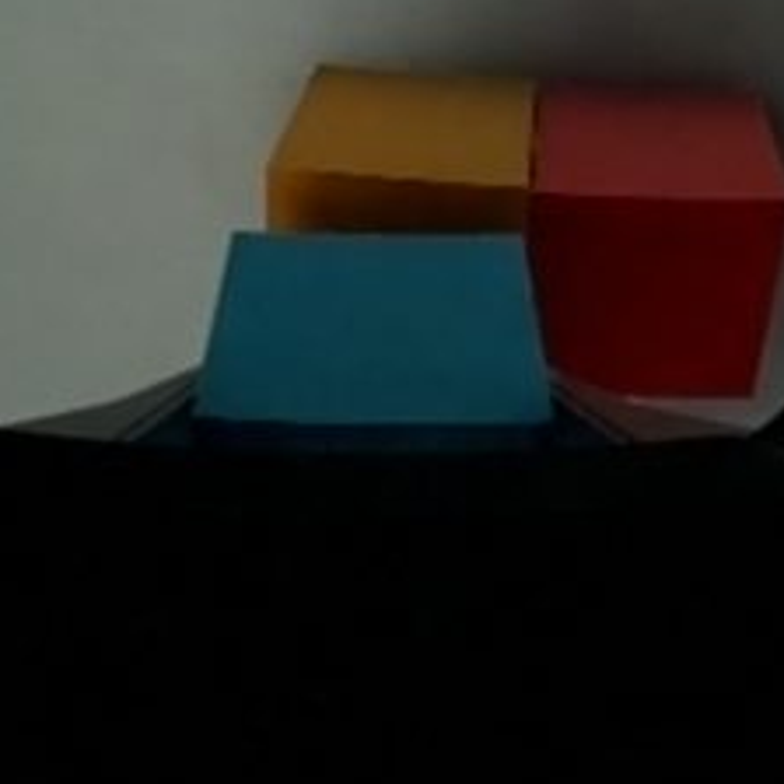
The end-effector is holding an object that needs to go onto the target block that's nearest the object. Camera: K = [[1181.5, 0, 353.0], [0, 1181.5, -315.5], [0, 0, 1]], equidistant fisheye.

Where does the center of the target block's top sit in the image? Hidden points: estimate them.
[390, 283]
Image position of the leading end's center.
[374, 343]
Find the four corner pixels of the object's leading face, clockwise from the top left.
[231, 229], [521, 233], [503, 438], [242, 434]
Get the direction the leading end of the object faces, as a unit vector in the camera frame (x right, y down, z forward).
[0.03, -0.12, 0.99]
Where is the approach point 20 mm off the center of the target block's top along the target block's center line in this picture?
[370, 358]
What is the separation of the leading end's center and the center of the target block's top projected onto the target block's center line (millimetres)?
17 mm
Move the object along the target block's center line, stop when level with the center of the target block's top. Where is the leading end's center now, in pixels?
[390, 282]
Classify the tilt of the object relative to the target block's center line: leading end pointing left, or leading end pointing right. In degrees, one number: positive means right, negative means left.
-8.2
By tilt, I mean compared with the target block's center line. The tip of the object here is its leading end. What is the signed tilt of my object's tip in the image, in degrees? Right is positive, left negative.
-8.2°
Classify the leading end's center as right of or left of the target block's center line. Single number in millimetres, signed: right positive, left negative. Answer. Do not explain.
0
